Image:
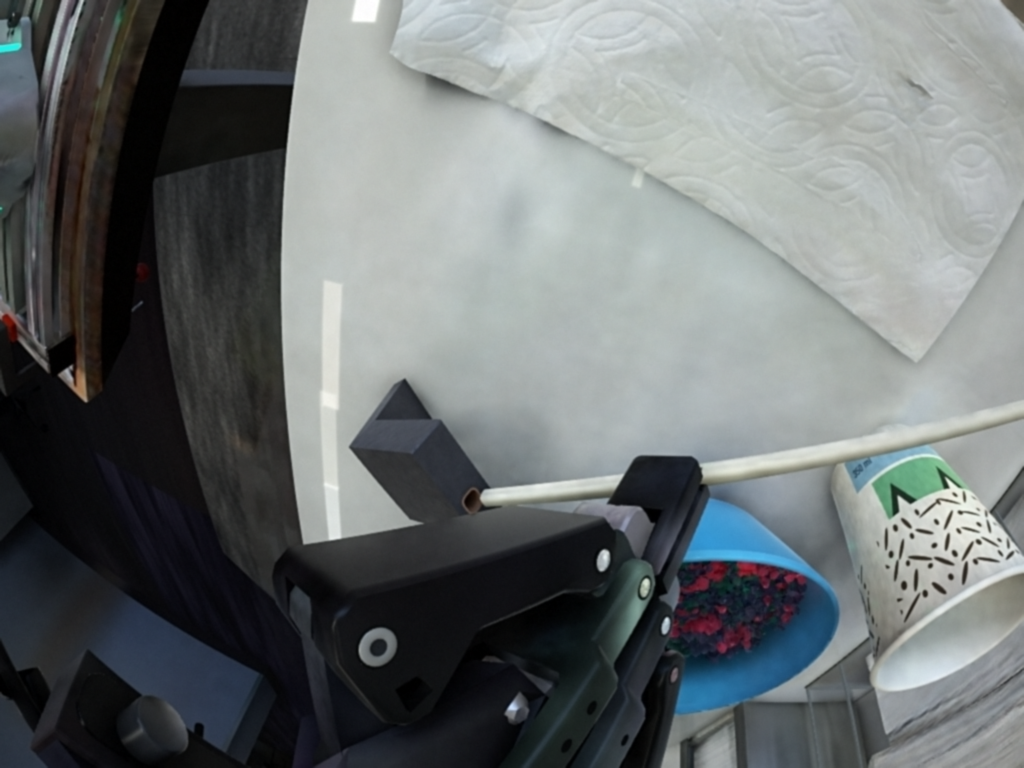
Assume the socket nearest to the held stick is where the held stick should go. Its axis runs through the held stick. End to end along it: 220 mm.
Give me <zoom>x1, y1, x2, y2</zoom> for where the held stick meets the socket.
<zoom>450, 440, 550, 540</zoom>
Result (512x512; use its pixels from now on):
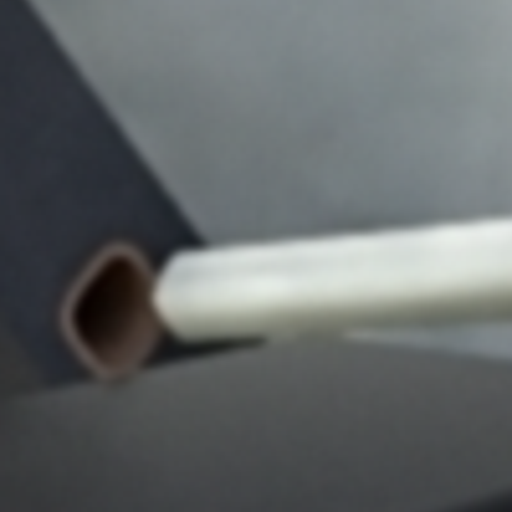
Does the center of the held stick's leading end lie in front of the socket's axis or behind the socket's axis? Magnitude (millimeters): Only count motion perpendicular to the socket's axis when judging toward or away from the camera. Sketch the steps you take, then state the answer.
Leading end at (177, 297), socket at (117, 313)
Gap along the axis ≈ 3.1 mm
Pushed straight in, it lands at (149, 293)
Its miss has a component of 28.2 px away from the viewer
Scale that way ≈ 10.22 px/mm
Offset = 28.2 / 10.22 = 2.8 mm
=> 2.8 mm behind
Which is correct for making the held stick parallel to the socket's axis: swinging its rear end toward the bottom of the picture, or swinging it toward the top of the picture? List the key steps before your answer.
Leading end at (177, 297)
20 mm back along its center line: (401, 280)
If it were straight, that would be at (377, 328)
The difference has a component of 52.0 px toward the top of the picture
At about 14.71 px/mm, that's 52.0 / 14.71 = 3.5 mm
Its rear end leans asin(3.5 / 20) = 10° that way, so its leading end points toward the bottom of the picture
=> Down
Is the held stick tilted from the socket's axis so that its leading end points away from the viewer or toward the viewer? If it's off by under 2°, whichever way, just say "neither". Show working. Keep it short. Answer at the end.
Leading end at (177, 297)
20 mm back along its center line: (401, 280)
If it were straight, that would be at (377, 328)
The difference has a component of 21.6 px away from the viewer
At about 10.05 px/mm, that's 21.6 / 10.05 = 2.1 mm
Its rear end leans asin(2.1 / 20) = 6° that way, so its leading end points toward the viewer
=> Toward
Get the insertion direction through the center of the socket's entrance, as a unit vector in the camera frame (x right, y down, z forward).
[-0.71, 0.06, 0.70]
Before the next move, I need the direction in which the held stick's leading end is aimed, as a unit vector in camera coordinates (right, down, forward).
[-0.79, 0.20, 0.57]
